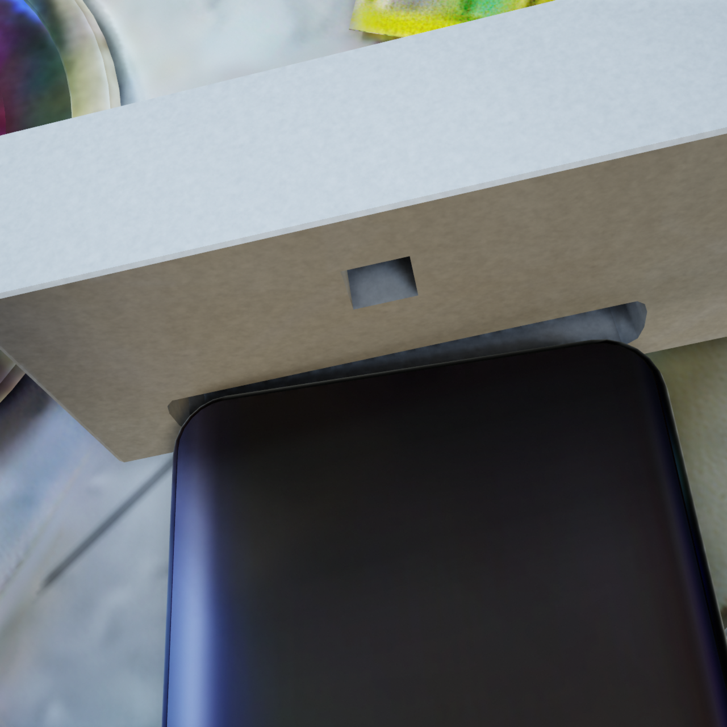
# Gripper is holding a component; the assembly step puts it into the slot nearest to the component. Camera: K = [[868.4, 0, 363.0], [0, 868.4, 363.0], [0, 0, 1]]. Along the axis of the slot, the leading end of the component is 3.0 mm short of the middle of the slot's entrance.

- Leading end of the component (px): [405, 375]

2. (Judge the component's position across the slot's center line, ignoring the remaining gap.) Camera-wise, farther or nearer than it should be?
Nearer

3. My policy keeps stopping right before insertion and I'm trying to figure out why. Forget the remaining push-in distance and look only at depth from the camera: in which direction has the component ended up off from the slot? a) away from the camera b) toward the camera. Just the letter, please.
b

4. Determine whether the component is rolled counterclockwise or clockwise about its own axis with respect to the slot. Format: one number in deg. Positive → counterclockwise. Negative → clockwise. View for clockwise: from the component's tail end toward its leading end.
3
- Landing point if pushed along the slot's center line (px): [402, 356]

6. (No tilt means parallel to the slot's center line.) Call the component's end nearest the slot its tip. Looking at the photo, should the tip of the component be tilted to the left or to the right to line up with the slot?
To the left.

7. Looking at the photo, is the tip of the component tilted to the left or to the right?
To the right.
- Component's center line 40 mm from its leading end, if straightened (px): [464, 681]
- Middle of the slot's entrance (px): [405, 372]
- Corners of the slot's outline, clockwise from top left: [161, 402], [649, 298], [641, 342], [190, 437]

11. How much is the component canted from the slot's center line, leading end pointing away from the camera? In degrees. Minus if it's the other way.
-4

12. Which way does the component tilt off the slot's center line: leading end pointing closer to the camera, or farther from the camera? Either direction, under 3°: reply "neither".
Closer
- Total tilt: 6°
